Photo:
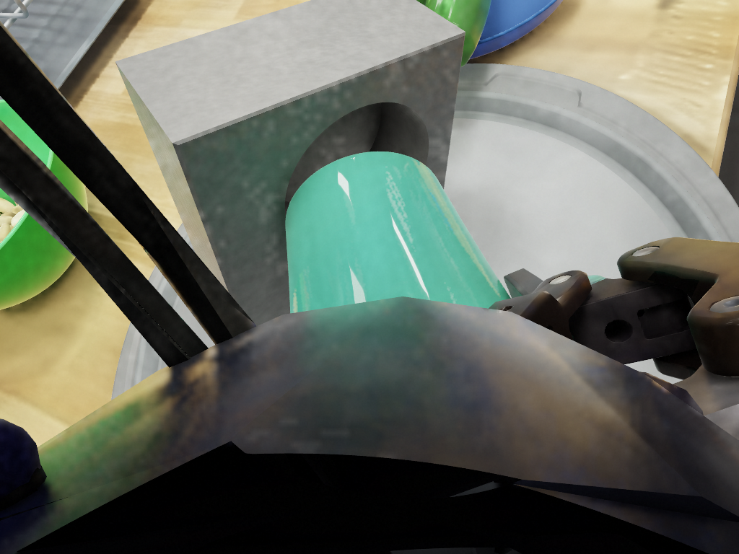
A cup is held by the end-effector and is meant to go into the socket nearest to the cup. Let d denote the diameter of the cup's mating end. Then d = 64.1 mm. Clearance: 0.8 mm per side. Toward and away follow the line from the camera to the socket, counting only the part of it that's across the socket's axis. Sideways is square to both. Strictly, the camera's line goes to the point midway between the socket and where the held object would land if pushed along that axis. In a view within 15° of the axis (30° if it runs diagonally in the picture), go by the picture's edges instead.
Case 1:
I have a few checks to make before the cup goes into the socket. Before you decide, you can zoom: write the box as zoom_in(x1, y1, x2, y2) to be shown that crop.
zoom_in(200, 0, 550, 350)
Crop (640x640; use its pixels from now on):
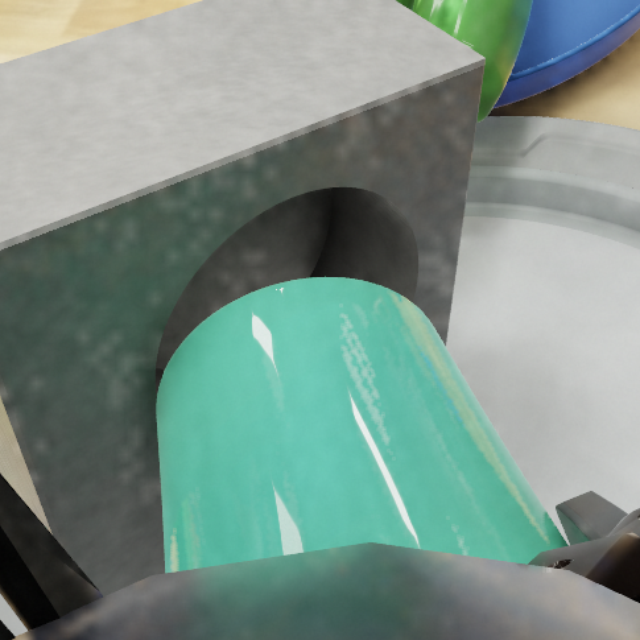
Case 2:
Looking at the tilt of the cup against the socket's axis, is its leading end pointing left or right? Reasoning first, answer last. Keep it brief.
Leading end at [298, 377]
30 mm back along its center line: [333, 494]
If it were straight, that would be at [386, 470]
The difference has a component of 54.1 px left
At about 5.35 px/mm, that's 54.1 / 5.35 = 10.1 mm
Its tail end leans asin(10.1 / 30) = 20° that way, so its leading end points right
=> Right
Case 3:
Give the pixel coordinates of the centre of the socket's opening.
[294, 332]
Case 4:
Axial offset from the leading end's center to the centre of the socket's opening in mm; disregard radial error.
10.7 mm
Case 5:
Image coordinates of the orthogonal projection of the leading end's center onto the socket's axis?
[323, 362]
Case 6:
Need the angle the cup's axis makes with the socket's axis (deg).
21°
